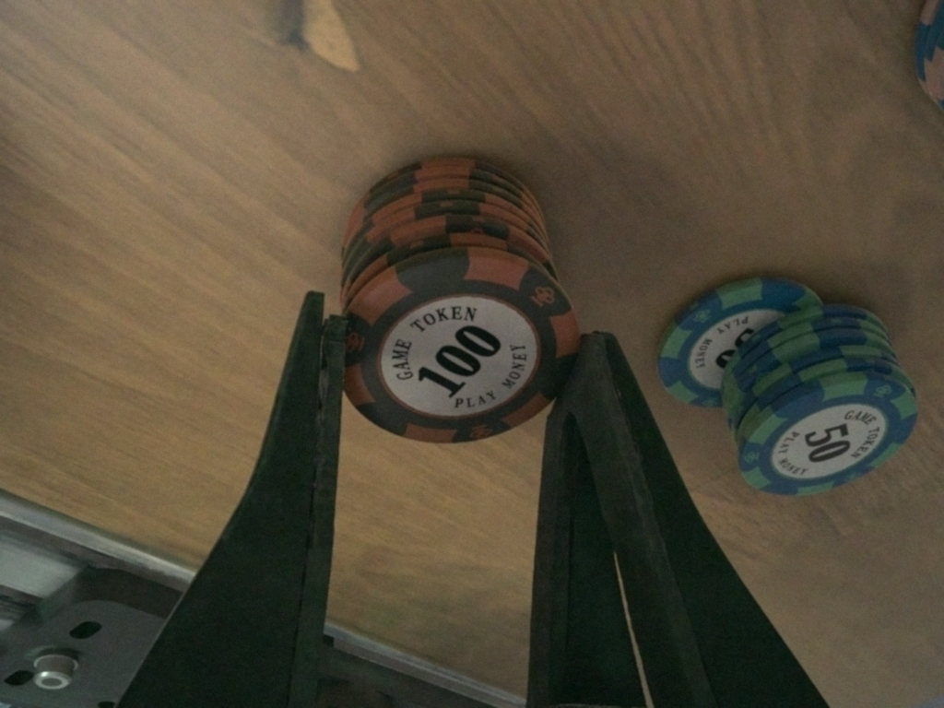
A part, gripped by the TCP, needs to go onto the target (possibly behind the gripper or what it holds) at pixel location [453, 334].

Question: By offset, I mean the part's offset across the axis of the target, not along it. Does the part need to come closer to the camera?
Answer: No.
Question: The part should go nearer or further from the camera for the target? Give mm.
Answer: Further, 6 mm.
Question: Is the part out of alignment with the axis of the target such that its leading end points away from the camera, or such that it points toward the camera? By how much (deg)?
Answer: Away, 4°
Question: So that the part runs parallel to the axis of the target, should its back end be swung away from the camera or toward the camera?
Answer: Away
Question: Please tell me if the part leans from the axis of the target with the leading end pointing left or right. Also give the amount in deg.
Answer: Left, 1°
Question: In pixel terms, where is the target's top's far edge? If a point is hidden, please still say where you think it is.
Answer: (464, 408)
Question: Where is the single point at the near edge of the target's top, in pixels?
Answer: (439, 244)
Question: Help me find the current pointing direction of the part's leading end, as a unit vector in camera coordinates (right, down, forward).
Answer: [-0.13, -0.65, 0.75]
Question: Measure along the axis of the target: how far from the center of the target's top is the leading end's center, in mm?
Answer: 10 mm
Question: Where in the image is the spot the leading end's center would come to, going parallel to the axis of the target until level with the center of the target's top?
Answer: (451, 307)
